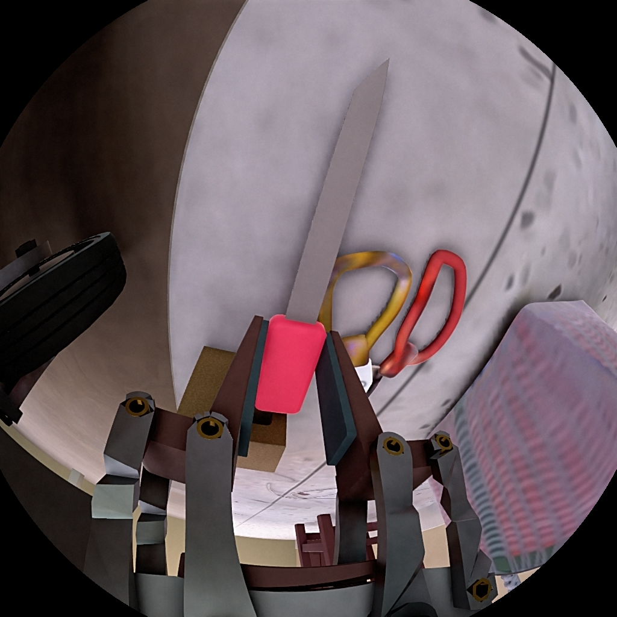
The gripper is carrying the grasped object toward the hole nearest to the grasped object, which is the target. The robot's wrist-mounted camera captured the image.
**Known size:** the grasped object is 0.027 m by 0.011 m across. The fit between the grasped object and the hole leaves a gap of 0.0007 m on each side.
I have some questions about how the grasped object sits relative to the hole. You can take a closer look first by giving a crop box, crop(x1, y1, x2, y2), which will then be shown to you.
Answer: crop(190, 230, 450, 490)
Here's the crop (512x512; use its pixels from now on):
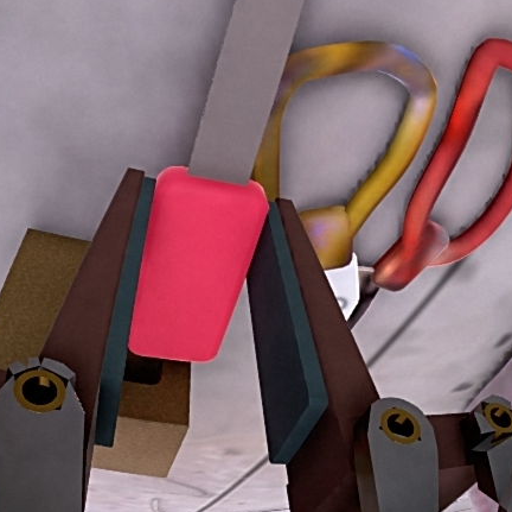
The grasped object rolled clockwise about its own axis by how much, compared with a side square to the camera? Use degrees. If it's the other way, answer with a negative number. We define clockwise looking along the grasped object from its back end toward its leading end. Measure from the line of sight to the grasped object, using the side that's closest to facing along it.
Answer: -12
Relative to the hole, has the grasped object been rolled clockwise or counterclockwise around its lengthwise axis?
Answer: Counterclockwise
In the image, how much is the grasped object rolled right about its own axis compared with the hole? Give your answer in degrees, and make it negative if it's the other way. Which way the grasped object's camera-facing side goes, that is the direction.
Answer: 3
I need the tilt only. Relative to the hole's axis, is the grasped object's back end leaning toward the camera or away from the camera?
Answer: Away
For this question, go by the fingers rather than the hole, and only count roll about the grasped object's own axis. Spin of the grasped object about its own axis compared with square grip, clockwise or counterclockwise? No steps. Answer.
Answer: Counterclockwise
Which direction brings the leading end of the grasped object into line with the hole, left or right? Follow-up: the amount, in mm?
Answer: Left, 15 mm
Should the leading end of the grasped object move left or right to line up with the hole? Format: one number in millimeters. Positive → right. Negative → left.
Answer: -15
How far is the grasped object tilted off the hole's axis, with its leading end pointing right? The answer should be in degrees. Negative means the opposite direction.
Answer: -1
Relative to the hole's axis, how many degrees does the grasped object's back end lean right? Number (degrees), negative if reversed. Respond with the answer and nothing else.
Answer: 1
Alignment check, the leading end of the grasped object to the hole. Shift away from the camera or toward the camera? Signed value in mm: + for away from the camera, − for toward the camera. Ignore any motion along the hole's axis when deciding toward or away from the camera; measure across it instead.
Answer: -4
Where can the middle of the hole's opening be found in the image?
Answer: [115, 361]
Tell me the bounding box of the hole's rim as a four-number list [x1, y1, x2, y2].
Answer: [65, 336, 163, 386]
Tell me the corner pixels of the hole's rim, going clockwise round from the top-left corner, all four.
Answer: [73, 336], [163, 352], [160, 386], [65, 369]
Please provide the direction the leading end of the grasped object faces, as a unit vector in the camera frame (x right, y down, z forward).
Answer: [-0.26, 0.89, 0.38]
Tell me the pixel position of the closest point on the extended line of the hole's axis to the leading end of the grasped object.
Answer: [117, 348]
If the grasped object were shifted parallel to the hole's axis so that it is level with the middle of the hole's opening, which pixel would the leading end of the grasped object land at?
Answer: [166, 361]
